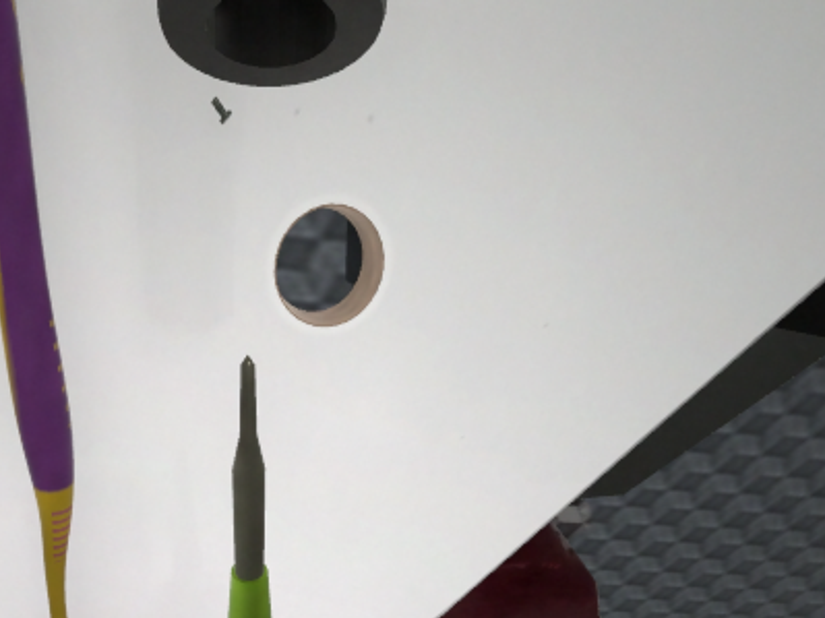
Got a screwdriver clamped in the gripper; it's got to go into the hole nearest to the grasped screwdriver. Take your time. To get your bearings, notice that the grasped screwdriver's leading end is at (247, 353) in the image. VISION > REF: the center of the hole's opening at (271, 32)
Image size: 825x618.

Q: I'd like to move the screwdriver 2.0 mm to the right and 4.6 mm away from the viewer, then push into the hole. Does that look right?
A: Not yet. Swing the screwdriver's back end 10° toward the viewer, pivoting on its leading end. Then make that move, and push it straight in.
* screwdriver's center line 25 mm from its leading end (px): (249, 564)
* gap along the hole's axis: 25.2 mm
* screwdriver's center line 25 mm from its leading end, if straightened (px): (248, 586)
